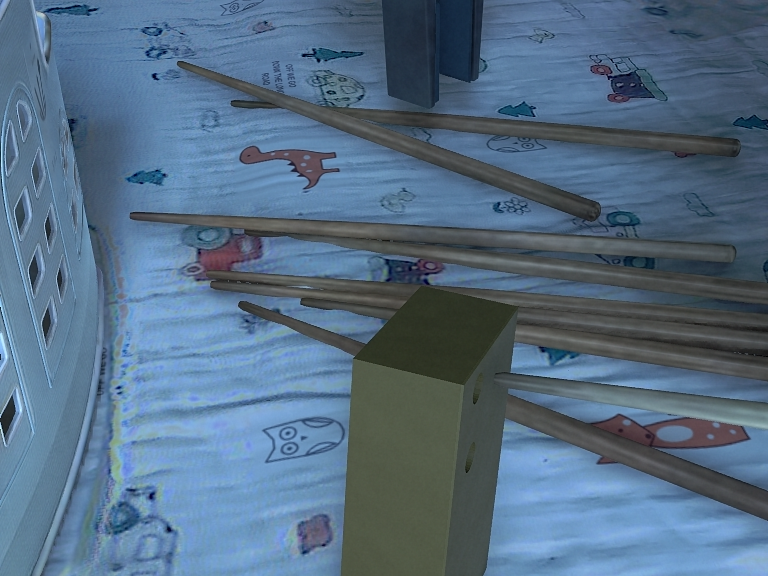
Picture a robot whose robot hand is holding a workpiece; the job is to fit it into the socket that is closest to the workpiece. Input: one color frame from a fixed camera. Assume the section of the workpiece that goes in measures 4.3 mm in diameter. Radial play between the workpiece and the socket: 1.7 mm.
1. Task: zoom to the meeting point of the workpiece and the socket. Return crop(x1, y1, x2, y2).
crop(420, 240, 610, 430)
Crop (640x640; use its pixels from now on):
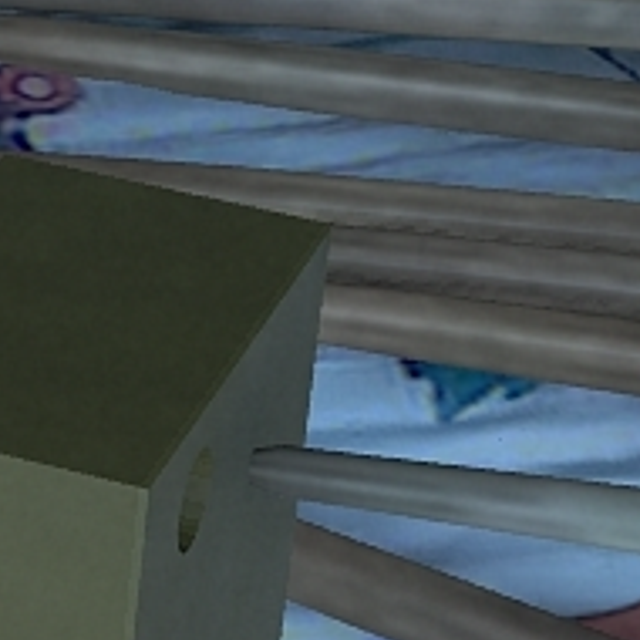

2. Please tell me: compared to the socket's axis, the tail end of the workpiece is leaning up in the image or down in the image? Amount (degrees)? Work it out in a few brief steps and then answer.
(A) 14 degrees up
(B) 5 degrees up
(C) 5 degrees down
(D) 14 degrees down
Leading end at [253, 466]
20 mm back along its center line: [537, 506]
If it were straight, that would be at [537, 534]
The difference has a component of 26.8 px up in the image
At about 14.82 px/mm, that's 26.8 / 14.82 = 1.8 mm
Its tail end leans asin(1.8 / 20) = 5° that way, so its leading end points down in the image
Answer: B

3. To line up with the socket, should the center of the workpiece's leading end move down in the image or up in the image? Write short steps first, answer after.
Leading end at [253, 466], socket at [194, 499]
Gap along the axis ≈ 3.3 mm
Pushed straight in, it lands at [208, 456]
Its miss has a component of 45.6 px up in the image
Scale that way ≈ 14.42 px/mm
Offset = 45.6 / 14.42 = 3.2 mm
Answer: down

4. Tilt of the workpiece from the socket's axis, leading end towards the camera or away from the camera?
away
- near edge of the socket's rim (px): [183, 497]
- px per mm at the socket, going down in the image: 14.5
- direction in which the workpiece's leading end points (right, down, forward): [-0.92, -0.10, 0.39]
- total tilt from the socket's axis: 7 degrees
